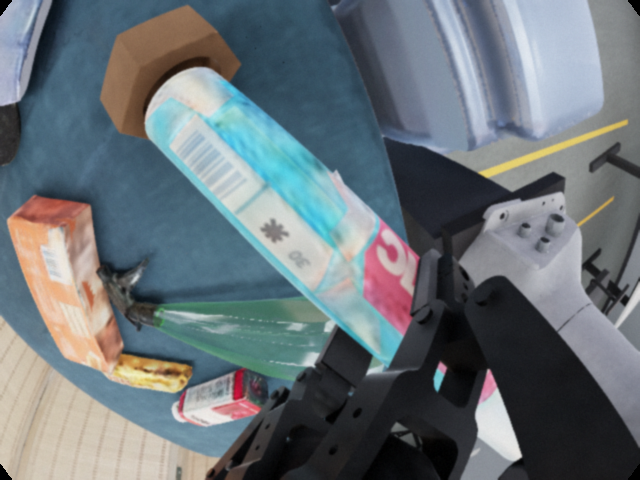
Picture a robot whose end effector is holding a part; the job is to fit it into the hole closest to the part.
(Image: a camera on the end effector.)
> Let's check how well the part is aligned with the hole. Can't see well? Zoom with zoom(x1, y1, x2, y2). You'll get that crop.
zoom(0, 0, 380, 380)
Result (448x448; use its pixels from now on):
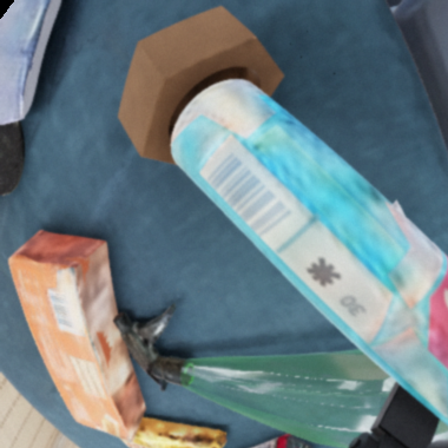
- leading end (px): (214, 123)
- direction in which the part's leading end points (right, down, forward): [-0.72, -0.69, 0.00]
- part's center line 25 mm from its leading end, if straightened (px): (244, 161)

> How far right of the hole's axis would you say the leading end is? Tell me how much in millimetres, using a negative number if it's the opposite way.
-4

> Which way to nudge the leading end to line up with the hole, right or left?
right

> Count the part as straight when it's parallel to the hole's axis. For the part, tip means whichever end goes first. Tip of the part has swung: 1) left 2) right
1

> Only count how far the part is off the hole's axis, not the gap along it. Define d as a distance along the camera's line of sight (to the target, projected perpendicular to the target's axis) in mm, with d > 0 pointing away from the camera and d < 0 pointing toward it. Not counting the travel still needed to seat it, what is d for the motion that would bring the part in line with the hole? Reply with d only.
7
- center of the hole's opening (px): (215, 109)
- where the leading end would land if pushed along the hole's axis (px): (202, 109)

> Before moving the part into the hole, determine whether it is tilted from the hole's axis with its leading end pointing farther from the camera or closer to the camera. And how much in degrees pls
7° farther
